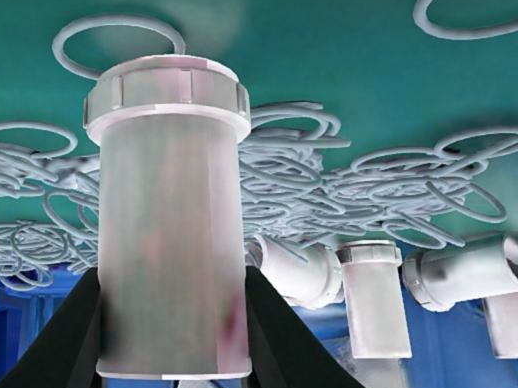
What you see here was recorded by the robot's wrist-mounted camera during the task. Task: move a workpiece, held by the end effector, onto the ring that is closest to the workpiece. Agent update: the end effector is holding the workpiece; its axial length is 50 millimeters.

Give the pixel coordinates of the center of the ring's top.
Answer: (118, 54)

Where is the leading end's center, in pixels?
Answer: (167, 83)

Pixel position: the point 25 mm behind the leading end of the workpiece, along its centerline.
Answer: (170, 215)

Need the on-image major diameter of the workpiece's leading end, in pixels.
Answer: 142

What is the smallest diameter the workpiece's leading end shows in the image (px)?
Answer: 55

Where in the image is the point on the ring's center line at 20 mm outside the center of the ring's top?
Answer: (117, 159)

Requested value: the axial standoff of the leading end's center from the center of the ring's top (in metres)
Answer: 0.003

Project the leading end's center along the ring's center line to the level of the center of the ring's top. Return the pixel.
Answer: (166, 67)

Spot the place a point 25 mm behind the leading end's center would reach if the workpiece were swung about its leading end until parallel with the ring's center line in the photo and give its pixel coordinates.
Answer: (170, 214)

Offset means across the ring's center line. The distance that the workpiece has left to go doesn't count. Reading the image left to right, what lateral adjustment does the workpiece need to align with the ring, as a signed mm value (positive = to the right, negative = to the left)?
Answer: -9 mm

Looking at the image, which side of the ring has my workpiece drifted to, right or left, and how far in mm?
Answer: Right, 9 mm

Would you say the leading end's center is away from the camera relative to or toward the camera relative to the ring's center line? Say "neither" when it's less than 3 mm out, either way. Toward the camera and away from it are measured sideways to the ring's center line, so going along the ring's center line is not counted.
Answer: Away

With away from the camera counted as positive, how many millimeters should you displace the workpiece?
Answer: -6 mm

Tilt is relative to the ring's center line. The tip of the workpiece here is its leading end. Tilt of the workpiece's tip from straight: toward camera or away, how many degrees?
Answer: Toward, 2.4°
